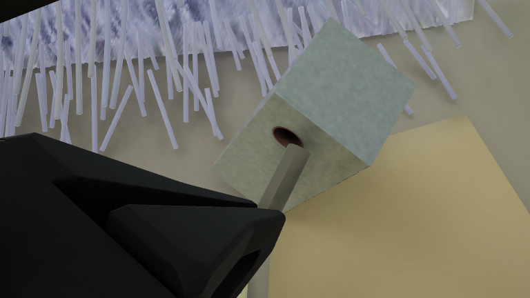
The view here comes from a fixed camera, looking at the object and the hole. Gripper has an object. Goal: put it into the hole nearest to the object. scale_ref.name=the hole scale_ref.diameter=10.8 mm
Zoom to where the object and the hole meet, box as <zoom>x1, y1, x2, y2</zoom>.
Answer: <zoom>250, 110, 370, 230</zoom>
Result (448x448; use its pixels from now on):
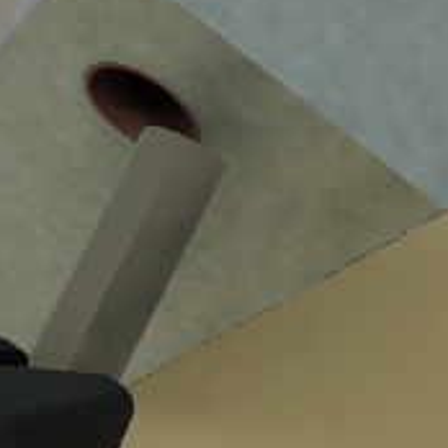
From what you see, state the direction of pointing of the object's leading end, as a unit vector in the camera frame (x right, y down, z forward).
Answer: [0.45, -0.87, 0.17]
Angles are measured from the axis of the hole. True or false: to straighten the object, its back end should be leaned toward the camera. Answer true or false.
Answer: true
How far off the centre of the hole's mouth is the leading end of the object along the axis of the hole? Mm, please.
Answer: 3.1 mm
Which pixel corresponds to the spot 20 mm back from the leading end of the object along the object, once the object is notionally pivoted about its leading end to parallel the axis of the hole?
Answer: (69, 322)
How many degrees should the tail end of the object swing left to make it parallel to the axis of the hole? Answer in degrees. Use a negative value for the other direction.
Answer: +7
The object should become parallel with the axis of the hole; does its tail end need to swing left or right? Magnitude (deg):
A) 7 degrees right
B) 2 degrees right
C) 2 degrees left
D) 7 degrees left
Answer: D
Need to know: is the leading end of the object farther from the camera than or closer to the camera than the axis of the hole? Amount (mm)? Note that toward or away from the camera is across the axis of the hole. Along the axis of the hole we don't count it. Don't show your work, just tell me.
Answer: Closer, 4.7 mm
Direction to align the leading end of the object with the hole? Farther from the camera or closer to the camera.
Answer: Farther
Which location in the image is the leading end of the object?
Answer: (186, 146)
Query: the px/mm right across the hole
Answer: 11.0
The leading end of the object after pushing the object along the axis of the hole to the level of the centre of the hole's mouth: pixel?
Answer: (203, 120)
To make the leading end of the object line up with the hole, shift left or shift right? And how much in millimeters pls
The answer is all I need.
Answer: Left, 5.2 mm
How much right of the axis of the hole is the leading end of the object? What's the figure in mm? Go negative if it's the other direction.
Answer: +5.2
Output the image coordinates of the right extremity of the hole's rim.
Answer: (190, 142)
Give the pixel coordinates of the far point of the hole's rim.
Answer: (126, 132)
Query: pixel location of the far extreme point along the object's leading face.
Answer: (179, 152)
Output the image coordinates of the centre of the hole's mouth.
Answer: (140, 109)
